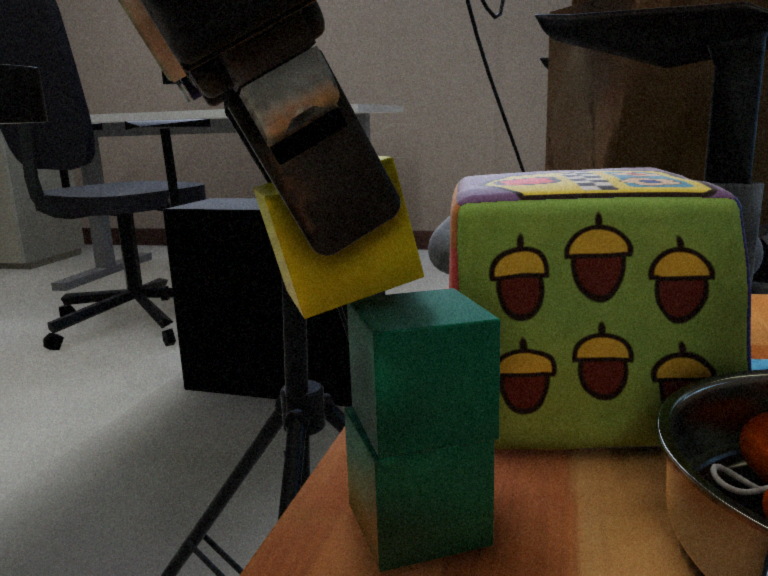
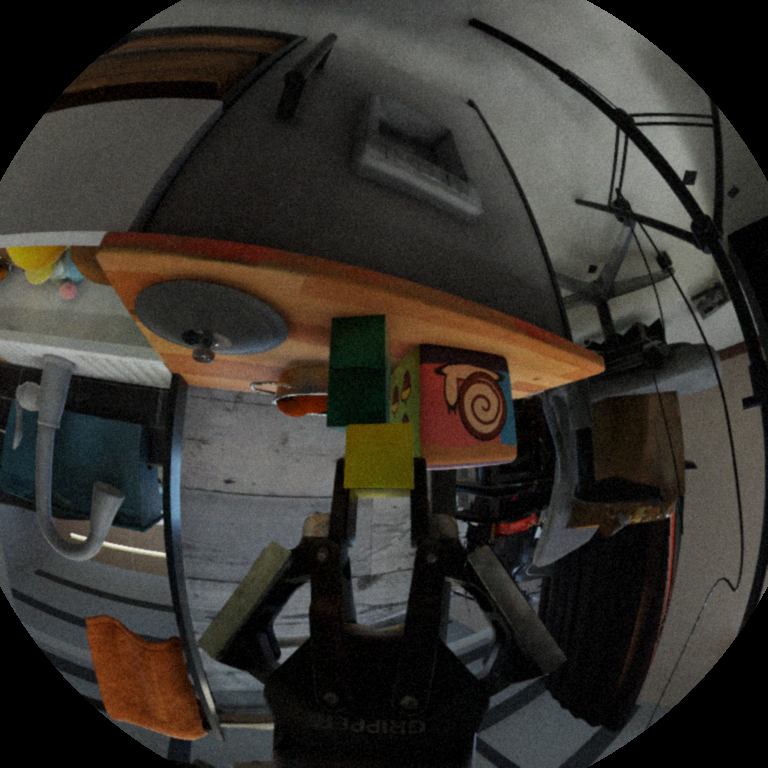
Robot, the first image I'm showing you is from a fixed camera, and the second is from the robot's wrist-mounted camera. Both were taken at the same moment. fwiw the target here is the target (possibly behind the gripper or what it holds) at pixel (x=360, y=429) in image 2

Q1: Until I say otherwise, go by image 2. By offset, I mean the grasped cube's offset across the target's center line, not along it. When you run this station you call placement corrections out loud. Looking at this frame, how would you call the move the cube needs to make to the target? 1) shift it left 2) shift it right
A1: 1

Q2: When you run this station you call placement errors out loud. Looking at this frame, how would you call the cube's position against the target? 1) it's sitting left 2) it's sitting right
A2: 2

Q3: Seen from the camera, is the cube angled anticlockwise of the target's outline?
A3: Yes

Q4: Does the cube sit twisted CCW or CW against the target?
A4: It sits twisted 1.6° CCW.

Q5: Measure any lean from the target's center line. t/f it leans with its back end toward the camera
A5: true

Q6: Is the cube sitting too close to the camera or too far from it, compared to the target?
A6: Too close

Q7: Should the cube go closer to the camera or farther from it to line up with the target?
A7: Farther

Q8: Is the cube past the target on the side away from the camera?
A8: No

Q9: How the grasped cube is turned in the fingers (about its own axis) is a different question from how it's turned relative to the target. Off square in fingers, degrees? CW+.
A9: -1.7°
